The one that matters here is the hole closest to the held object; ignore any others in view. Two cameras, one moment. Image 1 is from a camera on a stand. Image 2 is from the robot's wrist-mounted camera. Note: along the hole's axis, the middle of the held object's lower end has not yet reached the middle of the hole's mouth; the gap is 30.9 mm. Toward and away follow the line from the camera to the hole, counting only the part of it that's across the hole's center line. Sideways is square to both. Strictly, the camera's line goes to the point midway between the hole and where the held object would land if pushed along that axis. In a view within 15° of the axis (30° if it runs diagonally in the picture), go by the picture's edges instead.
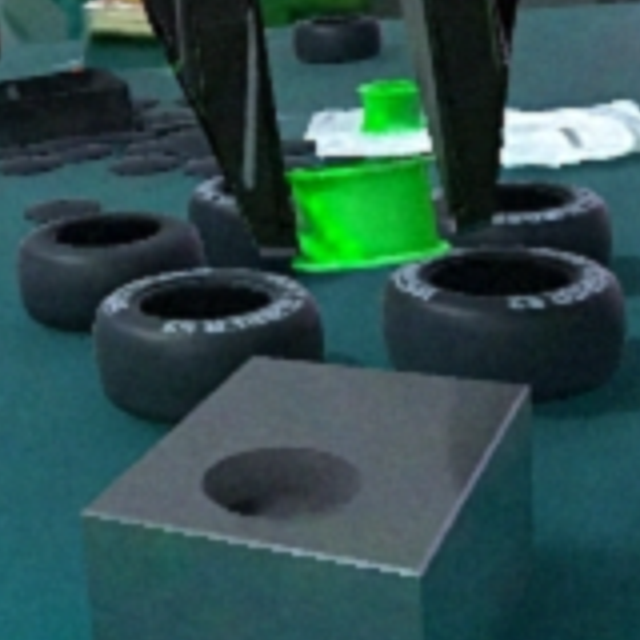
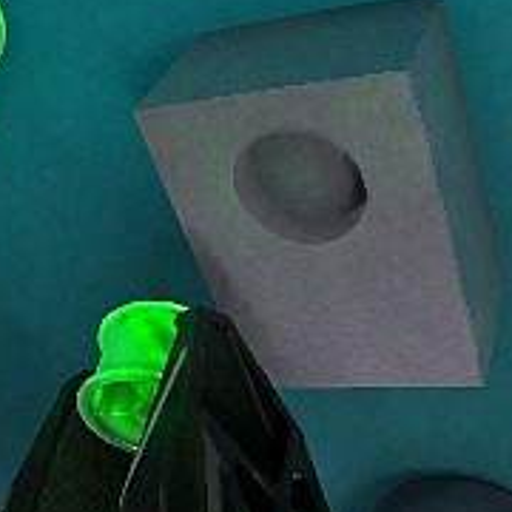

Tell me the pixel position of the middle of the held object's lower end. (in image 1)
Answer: (370,257)
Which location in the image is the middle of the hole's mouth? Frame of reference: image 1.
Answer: (281,480)
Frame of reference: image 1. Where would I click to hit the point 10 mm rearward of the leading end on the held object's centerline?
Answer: (359,182)
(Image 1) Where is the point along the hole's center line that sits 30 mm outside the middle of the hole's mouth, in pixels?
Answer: (267,270)
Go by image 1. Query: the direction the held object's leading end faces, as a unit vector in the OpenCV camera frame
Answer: [0.14, 0.99, 0.00]
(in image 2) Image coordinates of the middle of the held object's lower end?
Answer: (168,348)
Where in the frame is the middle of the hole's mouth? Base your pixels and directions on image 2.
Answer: (298,188)
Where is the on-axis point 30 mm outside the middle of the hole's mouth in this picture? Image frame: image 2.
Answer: (234,311)
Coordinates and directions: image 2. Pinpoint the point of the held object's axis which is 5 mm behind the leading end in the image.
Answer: (161,376)
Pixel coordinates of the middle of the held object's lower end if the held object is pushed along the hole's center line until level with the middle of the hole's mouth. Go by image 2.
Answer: (240,222)
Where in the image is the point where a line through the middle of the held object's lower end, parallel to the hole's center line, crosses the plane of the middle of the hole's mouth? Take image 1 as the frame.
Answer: (381,476)
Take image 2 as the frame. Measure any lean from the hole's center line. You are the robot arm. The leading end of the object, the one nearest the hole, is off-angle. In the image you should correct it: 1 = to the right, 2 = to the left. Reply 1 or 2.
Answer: 1
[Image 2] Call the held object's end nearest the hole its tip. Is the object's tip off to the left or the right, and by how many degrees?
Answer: The left, 12°
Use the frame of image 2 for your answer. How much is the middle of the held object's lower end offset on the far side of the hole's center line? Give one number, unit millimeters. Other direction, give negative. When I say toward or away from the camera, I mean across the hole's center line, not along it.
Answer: 12.2
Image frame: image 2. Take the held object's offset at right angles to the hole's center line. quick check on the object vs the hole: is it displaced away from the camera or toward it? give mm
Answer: away from the camera, 12.2 mm
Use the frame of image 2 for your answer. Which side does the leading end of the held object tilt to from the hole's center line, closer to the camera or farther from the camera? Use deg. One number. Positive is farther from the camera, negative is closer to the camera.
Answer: -1
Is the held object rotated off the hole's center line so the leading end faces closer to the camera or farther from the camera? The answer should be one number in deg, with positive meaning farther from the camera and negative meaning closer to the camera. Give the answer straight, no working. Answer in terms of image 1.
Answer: -11
